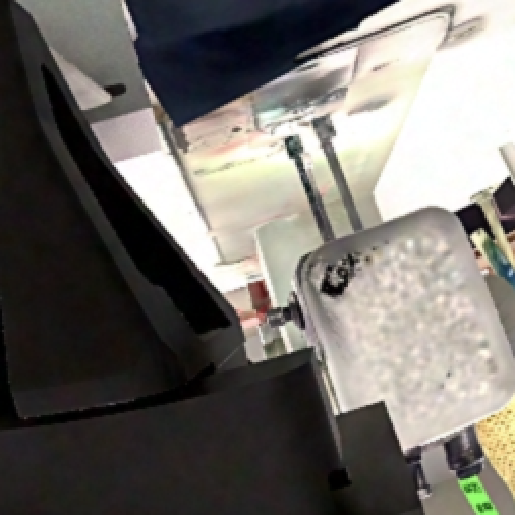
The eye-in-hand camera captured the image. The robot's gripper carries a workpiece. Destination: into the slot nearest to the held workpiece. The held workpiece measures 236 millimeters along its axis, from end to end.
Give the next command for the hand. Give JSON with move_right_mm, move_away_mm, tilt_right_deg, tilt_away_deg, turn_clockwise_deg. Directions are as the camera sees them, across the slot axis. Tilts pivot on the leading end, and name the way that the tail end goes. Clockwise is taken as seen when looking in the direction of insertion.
{"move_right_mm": 4.2, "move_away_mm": 8.4, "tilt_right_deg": 12, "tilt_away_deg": 8, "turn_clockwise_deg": 0}
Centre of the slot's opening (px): [105, 92]
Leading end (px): [94, 103]
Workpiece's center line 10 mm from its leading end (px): [83, 95]
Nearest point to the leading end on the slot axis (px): [99, 75]
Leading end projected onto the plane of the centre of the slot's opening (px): [101, 120]
